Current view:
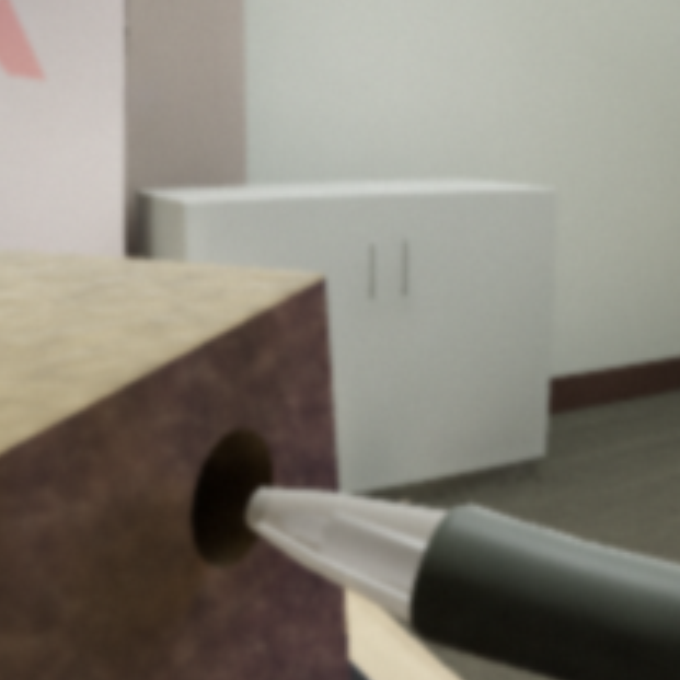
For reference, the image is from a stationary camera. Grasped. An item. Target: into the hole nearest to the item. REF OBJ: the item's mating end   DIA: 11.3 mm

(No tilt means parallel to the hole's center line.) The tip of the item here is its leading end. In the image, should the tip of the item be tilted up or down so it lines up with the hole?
down
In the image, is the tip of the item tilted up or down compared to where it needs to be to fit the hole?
up
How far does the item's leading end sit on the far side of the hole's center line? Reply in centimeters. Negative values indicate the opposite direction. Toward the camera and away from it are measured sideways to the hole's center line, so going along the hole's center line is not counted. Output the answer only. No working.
+0.01
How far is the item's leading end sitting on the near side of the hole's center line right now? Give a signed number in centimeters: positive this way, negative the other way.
-0.01
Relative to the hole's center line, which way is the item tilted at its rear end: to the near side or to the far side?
Far side
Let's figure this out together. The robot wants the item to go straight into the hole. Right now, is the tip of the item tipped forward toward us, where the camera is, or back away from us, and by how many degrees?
Forward toward us, 3.1 degrees.
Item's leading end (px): (257, 507)
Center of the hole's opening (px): (234, 498)
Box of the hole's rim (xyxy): [191, 427, 273, 568]
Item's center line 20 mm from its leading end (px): (472, 580)
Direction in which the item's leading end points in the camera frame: [-0.85, -0.20, 0.48]
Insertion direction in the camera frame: [-0.86, -0.09, 0.51]
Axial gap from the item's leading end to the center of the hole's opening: 0.24 cm
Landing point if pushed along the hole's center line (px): (234, 502)
